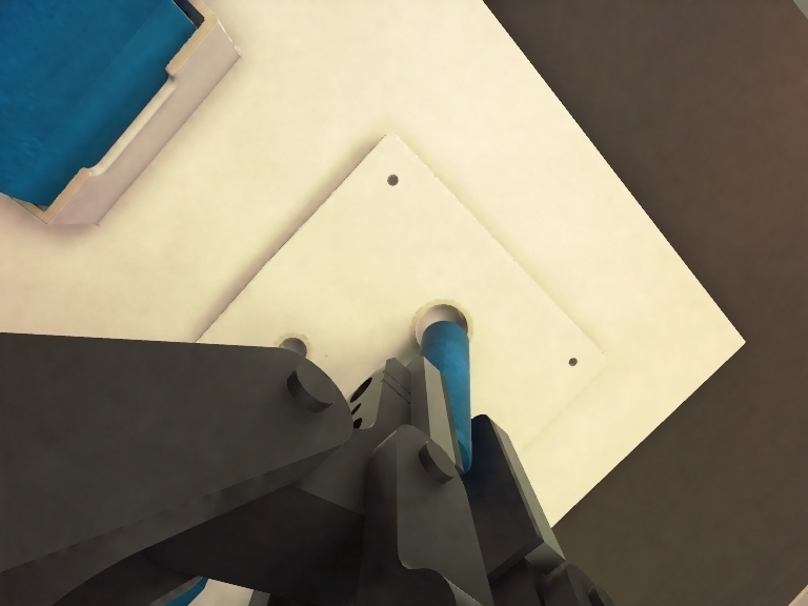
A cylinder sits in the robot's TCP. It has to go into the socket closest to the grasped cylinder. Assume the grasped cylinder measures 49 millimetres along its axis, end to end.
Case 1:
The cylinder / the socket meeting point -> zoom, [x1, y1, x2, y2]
[380, 280, 510, 410]
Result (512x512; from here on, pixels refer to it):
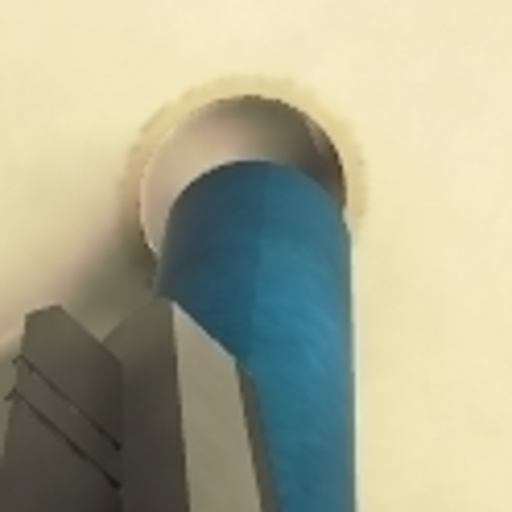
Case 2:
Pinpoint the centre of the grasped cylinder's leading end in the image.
[257, 243]
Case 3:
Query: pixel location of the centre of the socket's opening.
[243, 198]
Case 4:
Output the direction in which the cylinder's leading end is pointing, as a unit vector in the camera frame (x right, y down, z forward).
[0.15, -0.40, 0.90]
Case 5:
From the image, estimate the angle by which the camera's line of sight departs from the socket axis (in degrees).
22°
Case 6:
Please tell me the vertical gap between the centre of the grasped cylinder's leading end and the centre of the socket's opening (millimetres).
5 mm
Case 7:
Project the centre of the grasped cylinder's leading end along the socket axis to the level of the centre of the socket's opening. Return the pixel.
[243, 224]
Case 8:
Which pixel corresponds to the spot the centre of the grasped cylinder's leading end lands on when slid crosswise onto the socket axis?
[257, 216]
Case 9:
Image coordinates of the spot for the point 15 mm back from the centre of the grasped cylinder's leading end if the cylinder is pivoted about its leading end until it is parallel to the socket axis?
[307, 310]
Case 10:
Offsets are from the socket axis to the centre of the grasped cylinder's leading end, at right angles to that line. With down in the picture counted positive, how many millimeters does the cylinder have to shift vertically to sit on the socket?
-2 mm
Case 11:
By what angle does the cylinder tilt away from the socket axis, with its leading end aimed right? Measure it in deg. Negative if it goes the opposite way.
+16
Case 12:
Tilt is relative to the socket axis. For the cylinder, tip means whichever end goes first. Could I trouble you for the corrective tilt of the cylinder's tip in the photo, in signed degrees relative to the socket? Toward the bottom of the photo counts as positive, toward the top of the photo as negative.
+11°
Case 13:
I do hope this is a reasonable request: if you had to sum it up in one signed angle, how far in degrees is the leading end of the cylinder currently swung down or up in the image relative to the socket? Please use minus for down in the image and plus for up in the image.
+11°
